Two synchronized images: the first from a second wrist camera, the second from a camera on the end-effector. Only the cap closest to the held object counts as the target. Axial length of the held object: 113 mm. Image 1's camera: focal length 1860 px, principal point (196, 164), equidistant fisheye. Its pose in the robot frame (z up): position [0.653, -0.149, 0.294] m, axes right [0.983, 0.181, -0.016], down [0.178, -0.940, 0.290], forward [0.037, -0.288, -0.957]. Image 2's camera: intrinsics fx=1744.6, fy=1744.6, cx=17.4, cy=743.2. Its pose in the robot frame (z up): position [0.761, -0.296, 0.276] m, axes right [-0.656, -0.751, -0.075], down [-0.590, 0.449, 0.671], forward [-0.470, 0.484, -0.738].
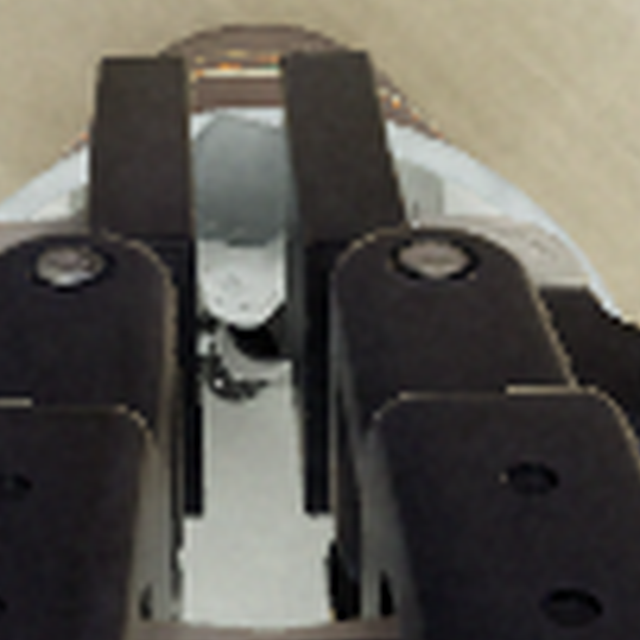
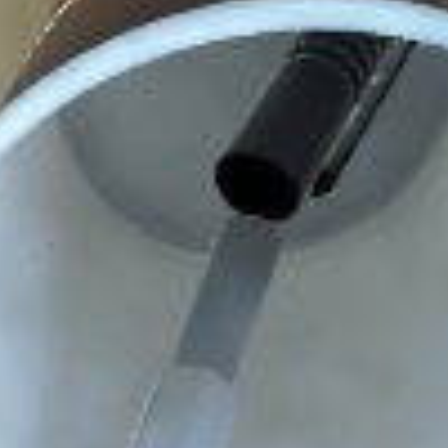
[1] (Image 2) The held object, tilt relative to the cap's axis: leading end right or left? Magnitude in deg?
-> Left, 8 degrees
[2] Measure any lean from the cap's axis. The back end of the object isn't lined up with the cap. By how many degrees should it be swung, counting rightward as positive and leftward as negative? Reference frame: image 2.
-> -8°
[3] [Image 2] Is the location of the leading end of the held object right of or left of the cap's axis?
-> Right
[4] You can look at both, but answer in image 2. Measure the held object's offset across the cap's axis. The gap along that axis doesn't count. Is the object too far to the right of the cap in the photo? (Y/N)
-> Y
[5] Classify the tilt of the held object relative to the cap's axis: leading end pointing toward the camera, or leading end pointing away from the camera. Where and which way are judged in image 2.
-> Away
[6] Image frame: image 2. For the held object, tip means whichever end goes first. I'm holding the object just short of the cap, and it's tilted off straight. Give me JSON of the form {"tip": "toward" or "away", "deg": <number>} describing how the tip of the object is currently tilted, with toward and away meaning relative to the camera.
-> {"tip": "away", "deg": 4}
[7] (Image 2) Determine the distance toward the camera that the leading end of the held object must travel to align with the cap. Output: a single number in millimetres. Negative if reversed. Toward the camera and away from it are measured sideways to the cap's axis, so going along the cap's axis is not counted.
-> 3.9
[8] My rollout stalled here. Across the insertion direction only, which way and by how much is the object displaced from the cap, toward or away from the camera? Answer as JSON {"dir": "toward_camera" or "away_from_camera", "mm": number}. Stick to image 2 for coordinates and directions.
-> {"dir": "away_from_camera", "mm": 3.9}
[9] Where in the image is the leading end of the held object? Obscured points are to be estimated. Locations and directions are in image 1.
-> (245, 293)
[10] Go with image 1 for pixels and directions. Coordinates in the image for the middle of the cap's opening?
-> (270, 319)
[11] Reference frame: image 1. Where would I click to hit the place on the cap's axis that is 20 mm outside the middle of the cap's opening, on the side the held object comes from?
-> (289, 292)
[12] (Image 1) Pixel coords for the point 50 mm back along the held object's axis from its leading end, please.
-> (243, 258)
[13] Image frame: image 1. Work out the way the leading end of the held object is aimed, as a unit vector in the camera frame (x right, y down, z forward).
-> [0.03, 0.14, 0.99]
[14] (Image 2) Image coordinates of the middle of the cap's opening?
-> (256, 188)
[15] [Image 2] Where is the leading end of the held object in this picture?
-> (250, 240)
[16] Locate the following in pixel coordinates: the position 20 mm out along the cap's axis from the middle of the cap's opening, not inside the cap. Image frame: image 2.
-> (191, 296)
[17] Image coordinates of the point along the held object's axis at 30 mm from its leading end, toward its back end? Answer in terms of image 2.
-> (187, 413)
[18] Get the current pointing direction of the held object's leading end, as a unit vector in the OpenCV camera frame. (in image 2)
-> [0.32, -0.85, 0.42]
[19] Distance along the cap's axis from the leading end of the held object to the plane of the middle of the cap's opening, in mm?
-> 4.5 mm
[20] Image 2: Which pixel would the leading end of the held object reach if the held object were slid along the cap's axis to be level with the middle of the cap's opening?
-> (264, 216)
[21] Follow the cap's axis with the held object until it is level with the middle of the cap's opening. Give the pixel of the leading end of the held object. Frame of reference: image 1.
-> (241, 299)
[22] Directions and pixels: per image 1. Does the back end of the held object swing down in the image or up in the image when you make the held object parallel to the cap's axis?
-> Up
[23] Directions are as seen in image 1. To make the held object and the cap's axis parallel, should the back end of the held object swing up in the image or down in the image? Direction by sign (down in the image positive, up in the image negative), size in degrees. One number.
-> -7
